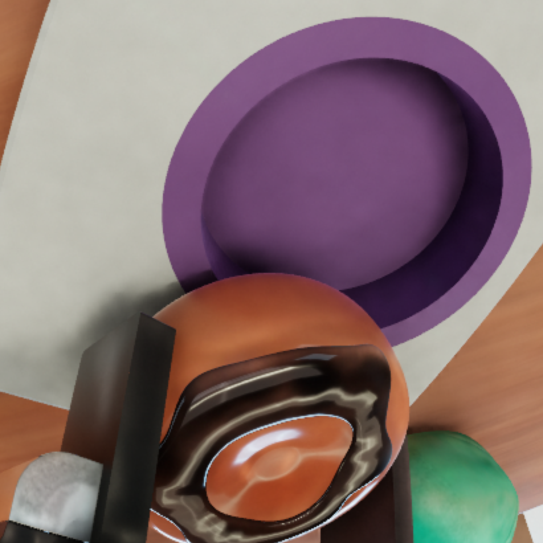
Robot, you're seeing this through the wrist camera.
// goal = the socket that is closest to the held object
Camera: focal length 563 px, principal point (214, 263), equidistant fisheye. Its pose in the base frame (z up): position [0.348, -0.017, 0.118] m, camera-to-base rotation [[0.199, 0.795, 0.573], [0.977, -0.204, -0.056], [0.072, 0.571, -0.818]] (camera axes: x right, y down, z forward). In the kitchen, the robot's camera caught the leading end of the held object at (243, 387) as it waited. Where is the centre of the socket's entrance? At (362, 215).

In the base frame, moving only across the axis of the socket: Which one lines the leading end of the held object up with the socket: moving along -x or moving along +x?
-x
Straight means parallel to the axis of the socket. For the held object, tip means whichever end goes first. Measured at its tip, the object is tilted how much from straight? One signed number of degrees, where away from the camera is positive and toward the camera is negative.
+3°
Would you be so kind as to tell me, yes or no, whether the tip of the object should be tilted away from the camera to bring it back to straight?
No
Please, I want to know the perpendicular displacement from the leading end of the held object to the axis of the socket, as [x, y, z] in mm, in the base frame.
[-32.1, 29.7, 0.0]
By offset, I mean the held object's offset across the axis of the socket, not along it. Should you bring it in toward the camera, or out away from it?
In toward the camera
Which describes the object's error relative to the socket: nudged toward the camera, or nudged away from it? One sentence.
It's nudged away from the camera.
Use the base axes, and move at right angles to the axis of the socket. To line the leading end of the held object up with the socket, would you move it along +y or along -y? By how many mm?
+y, 30 mm
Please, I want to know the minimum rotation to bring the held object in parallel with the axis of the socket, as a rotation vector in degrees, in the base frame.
[10, 5, 0]
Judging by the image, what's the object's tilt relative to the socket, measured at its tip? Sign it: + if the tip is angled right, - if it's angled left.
-11°
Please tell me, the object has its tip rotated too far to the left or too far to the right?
Too far to the left.
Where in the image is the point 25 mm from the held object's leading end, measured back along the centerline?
(280, 473)
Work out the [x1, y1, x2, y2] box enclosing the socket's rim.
[201, 58, 502, 336]
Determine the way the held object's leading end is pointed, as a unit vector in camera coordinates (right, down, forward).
[-0.23, -0.46, 0.86]
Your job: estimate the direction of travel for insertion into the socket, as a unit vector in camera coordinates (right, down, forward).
[-0.07, -0.57, 0.82]
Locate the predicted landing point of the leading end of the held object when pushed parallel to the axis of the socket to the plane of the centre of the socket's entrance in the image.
(239, 363)
